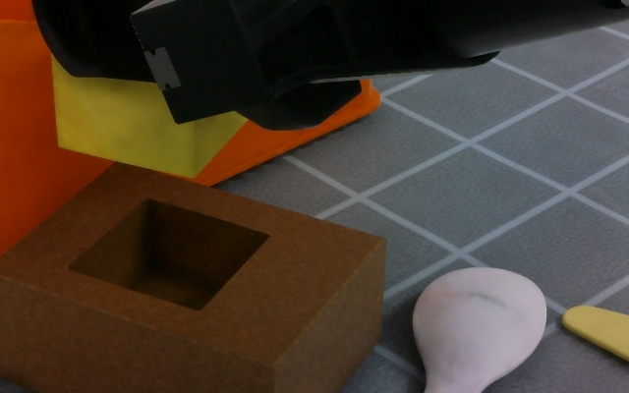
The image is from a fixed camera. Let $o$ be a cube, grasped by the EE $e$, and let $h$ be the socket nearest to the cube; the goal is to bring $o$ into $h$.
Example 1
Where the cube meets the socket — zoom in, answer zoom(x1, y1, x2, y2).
zoom(0, 0, 360, 360)
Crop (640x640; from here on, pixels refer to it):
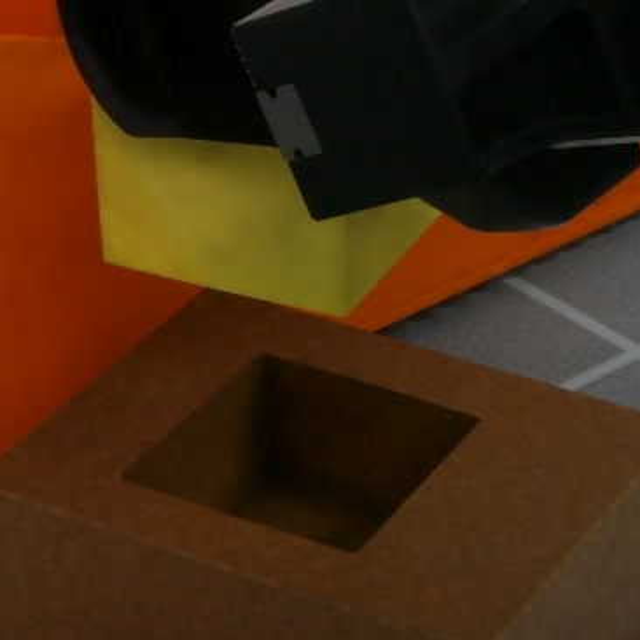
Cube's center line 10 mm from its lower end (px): (282, 160)
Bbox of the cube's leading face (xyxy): [100, 145, 461, 321]
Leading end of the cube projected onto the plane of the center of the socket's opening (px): (290, 443)
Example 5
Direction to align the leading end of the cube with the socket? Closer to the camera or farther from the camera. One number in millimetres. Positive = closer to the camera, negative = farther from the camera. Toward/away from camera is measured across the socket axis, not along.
1
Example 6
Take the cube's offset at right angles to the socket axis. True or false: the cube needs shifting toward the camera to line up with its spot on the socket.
True
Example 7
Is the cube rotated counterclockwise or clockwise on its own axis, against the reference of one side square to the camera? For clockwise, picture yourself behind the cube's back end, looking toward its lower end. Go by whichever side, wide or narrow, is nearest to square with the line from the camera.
Clockwise
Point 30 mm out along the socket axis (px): (300, 254)
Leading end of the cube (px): (285, 229)
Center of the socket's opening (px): (305, 447)
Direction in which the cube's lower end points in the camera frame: [-0.01, 0.85, 0.53]
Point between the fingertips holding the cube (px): (186, 2)
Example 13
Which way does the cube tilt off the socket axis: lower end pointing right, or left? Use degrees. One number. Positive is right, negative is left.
1
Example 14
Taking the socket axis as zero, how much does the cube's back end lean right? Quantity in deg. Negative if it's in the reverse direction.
-1
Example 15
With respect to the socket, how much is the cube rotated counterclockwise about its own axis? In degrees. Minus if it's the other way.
4
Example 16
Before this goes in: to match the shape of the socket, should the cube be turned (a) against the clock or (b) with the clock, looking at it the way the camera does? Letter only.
b
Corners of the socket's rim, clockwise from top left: (116, 478), (262, 351), (487, 418), (353, 555)
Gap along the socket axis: 33 mm
